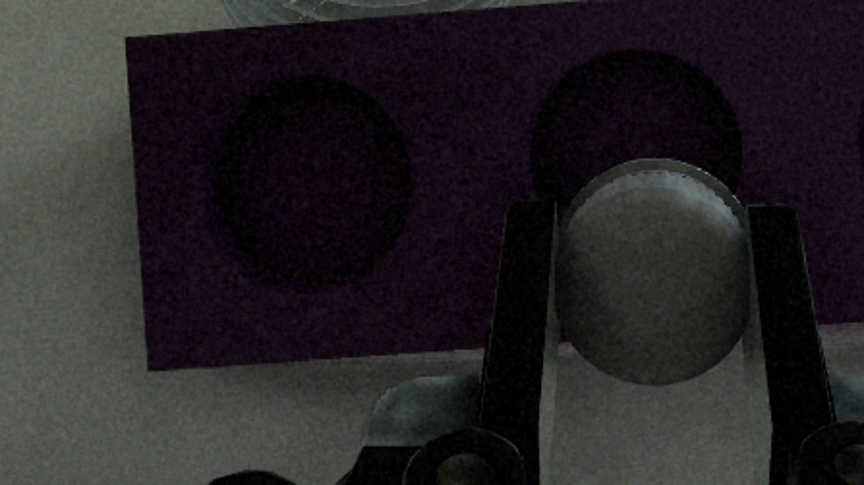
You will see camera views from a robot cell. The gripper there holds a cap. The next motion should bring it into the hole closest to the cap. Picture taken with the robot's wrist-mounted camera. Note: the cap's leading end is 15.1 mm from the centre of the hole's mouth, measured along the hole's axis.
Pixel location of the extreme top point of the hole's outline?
[633, 47]
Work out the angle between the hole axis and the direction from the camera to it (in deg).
3.9
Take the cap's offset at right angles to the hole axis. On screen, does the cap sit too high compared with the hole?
No
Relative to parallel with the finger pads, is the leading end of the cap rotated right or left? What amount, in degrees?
2.2° right
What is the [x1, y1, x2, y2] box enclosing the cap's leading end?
[555, 157, 756, 354]
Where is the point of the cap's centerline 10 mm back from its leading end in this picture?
[654, 275]
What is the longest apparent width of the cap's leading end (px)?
201
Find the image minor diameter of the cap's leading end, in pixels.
195
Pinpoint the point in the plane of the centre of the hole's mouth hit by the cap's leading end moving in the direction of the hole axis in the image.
[657, 242]
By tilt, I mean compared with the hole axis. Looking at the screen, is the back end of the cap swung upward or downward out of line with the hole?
downward
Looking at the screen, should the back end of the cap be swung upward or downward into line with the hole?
upward
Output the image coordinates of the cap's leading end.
[655, 256]
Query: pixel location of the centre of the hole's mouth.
[633, 159]
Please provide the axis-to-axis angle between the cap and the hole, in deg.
6.5
